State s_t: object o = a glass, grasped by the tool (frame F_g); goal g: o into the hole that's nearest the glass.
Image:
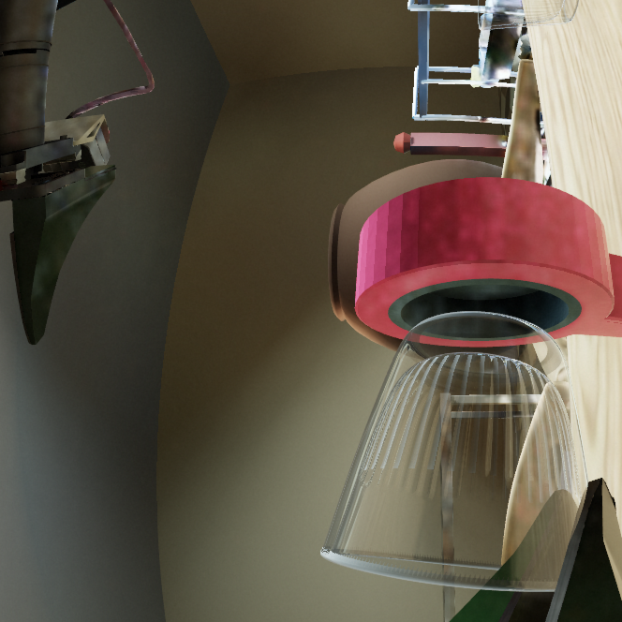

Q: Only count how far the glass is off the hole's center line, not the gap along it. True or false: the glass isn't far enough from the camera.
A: True

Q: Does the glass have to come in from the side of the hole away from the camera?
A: No

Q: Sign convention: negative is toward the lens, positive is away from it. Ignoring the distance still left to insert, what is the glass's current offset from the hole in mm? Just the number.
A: -13.2

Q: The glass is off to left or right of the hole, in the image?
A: Left

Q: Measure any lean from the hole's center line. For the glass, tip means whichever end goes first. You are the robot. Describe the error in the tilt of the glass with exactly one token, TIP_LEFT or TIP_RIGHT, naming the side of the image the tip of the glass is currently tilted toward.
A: TIP_RIGHT

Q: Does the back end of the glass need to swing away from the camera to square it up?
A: Yes
